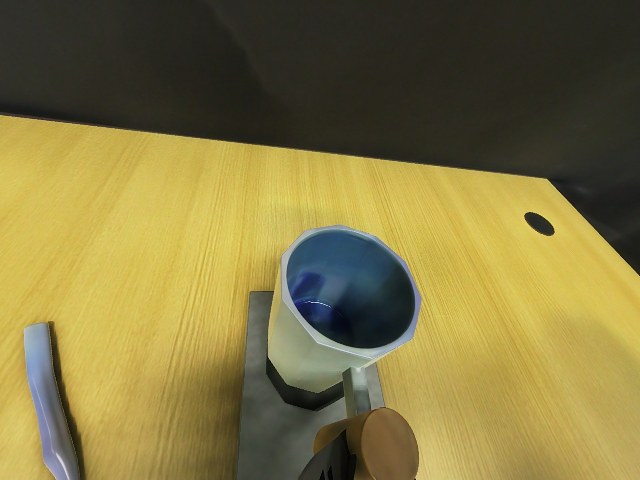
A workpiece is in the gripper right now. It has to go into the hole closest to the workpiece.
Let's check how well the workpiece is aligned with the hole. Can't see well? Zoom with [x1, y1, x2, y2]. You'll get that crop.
[200, 250, 410, 460]
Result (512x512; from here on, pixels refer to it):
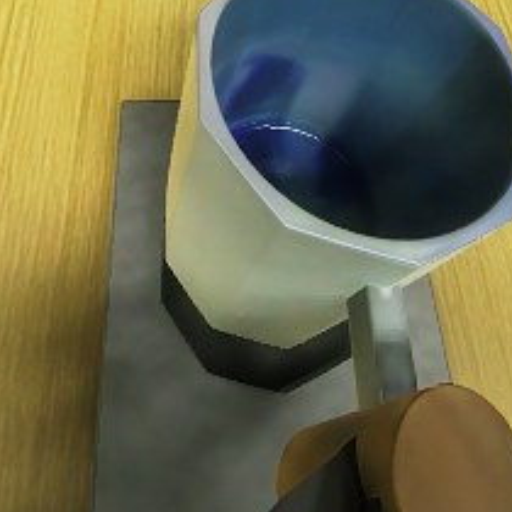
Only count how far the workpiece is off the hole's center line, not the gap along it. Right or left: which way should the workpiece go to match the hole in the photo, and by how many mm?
Right, 3 mm
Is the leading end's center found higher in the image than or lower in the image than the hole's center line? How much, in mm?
9 mm higher
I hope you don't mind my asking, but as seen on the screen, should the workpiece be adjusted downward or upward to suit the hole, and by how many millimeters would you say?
Downward, 9 mm
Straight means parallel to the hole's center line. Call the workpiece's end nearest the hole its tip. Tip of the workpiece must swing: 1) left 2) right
2
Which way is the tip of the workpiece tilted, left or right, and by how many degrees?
Left, 3 degrees
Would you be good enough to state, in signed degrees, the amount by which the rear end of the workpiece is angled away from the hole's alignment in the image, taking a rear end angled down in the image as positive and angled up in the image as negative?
-7°
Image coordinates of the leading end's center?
(275, 216)
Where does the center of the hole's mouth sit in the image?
(275, 250)
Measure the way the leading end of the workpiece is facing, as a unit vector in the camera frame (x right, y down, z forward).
[-0.24, 0.65, 0.72]
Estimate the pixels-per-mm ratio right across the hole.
2.6
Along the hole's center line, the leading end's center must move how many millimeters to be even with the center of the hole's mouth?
Can't tell exactly from nearly end-on: about 0 to 17 mm. A look from the side would settle it.
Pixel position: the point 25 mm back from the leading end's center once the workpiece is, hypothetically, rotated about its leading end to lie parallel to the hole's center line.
(287, 200)
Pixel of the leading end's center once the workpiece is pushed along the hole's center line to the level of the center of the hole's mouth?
(269, 223)
